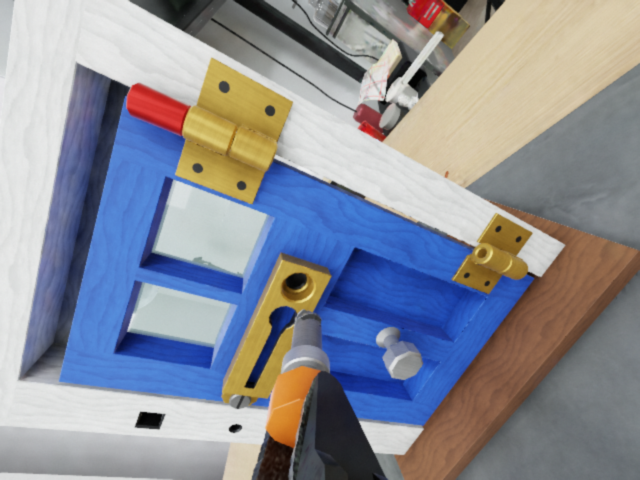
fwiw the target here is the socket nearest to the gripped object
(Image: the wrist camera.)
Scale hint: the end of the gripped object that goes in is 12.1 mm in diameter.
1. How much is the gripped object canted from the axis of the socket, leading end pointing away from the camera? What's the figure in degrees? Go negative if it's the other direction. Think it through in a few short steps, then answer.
Leading end at (308, 312)
30 mm back along its center line: (306, 360)
If it were straight, that would be at (322, 361)
The difference has a component of 5.1 px towards the camera
At about 1.99 px/mm, that's 5.1 / 1.99 = 2.6 mm
Its rear end leans asin(2.6 / 30) = 5° that way, so its leading end points away from the camera
Final answer: 5

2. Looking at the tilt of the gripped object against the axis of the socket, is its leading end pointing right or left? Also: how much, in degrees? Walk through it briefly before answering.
Leading end at (308, 312)
30 mm back along its center line: (306, 360)
If it were straight, that would be at (322, 361)
The difference has a component of 15.5 px left
At about 2.74 px/mm, that's 15.5 / 2.74 = 5.7 mm
Its rear end leans asin(5.7 / 30) = 11° that way, so its leading end points right
Final answer: 11° right

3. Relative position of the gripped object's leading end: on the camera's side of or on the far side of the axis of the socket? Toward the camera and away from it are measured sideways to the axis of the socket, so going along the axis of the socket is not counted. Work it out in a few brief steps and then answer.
Leading end at (308, 312), socket at (298, 287)
Gap along the axis ≈ 25.1 mm
Pushed straight in, it lands at (300, 284)
Its miss has a component of 2.8 px towards the camera
Scale that way ≈ 1.54 px/mm
Offset = 2.8 / 1.54 = 1.8 mm
Final answer: Camera's side
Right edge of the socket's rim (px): (313, 283)
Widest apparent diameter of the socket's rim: 32 px
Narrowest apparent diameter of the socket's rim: 27 px
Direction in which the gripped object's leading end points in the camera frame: [-0.01, -0.34, 0.94]
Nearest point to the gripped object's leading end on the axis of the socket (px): (305, 316)
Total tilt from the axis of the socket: 12°
